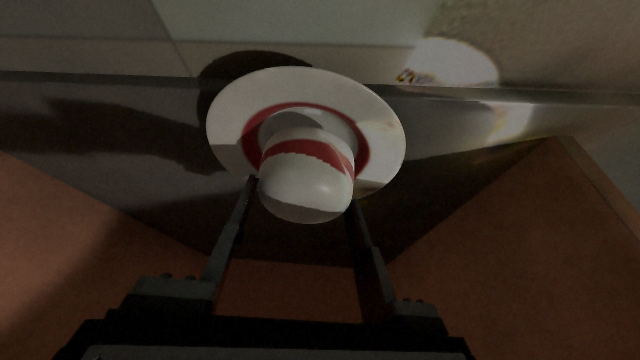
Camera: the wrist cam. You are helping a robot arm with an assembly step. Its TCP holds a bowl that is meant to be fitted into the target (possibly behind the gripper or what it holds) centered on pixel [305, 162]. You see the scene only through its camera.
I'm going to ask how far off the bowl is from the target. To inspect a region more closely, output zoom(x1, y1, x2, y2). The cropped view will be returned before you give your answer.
zoom(110, 0, 470, 360)
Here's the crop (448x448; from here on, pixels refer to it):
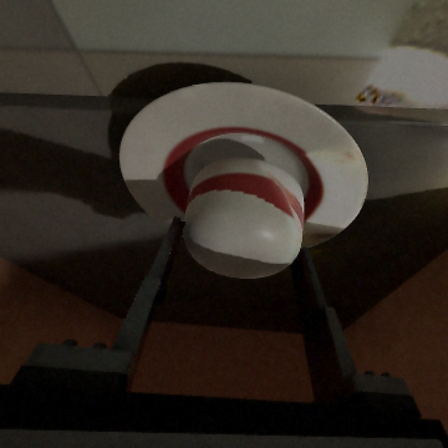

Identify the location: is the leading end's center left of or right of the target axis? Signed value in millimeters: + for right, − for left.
2.5

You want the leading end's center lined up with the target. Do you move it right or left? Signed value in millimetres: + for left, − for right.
2.5

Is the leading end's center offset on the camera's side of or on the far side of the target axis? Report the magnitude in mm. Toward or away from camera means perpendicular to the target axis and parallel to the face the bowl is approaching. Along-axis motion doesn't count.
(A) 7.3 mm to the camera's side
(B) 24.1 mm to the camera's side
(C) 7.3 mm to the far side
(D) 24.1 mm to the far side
A
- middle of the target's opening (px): (243, 202)
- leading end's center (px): (247, 199)
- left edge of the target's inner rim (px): (133, 184)
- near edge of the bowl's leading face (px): (254, 157)
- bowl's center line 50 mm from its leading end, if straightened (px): (238, 264)
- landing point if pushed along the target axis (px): (248, 196)
